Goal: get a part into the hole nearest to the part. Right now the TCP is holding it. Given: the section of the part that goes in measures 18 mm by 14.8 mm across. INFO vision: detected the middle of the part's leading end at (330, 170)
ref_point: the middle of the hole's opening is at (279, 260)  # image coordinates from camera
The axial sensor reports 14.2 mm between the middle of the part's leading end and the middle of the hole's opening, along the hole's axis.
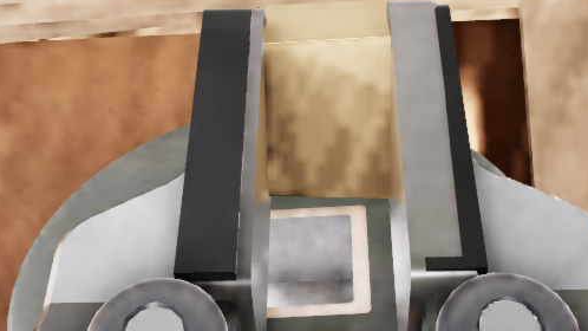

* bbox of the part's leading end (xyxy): [254, 142, 405, 200]
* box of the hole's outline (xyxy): [200, 214, 353, 310]
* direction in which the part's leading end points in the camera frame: [-0.01, 0.96, 0.29]
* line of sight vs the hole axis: 46 degrees
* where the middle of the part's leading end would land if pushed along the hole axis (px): (337, 254)
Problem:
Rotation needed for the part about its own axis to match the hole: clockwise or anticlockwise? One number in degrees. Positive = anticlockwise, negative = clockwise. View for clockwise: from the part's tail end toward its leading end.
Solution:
0
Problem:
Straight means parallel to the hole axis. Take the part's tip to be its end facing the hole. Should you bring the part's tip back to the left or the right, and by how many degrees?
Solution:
The right, 6°
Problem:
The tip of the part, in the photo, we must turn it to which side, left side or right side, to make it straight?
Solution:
right
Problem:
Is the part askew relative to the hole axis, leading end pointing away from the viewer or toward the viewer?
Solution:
toward
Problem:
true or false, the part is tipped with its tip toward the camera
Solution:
true
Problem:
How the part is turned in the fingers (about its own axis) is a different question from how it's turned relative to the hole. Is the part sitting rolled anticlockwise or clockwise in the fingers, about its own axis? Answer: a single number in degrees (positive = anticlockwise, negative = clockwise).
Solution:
-1
